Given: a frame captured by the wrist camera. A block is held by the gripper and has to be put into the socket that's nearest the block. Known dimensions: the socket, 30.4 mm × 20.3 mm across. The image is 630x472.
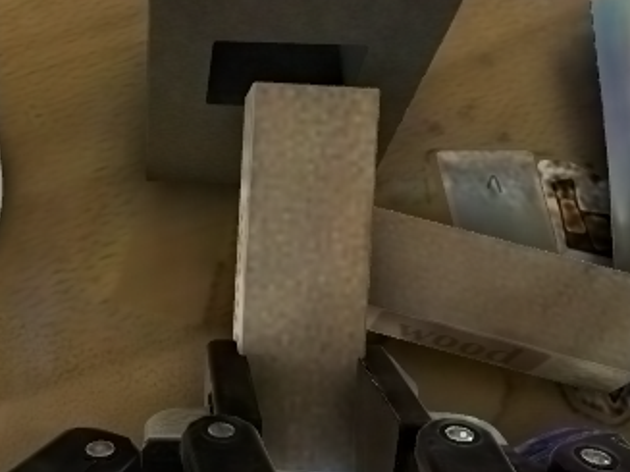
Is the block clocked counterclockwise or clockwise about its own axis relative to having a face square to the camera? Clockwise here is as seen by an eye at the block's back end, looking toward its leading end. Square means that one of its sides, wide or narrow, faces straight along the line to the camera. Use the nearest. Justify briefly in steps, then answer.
Across its leading end, its midline runs from (248, 88) to (371, 95)
Square to the camera, that would run from (248, 90) to (373, 93)
So it's rolled about 10° clockwise
So: clockwise
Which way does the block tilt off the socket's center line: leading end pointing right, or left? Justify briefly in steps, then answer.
Leading end at (310, 92)
50 mm back along its center line: (296, 340)
If it were straight, that would be at (328, 325)
The difference has a component of 32.9 px left
At about 5.33 px/mm, that's 32.9 / 5.33 = 6.2 mm
Its back end leans asin(6.2 / 50) = 7° that way, so its leading end points right
So: right
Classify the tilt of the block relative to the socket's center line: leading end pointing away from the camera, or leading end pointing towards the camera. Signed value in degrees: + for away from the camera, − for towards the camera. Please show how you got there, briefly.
If it were straight, the block would be seen about 54° from end-on
It's seen about 78° from end-on
Its back end leans 78 - 54 = 24° away from the camera, so its leading end points towards the camera
So: -24
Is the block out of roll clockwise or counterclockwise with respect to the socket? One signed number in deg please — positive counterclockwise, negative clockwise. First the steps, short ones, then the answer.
Across its leading end, its midline runs from (248, 88) to (371, 95)
Matched to the socket, that would run from (248, 88) to (371, 95)
So it's rolled about 0°
So: 0
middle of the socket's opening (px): (283, 76)
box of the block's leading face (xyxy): [244, 80, 381, 102]
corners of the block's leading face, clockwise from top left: (253, 80), (381, 87), (362, 102), (244, 95)
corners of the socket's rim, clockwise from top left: (213, 40), (370, 45), (345, 108), (205, 104)
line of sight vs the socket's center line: 52°
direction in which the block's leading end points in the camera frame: [0.05, -1.00, -0.04]
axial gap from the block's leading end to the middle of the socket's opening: 4.7 mm
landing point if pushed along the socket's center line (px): (308, 73)
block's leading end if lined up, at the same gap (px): (284, 95)
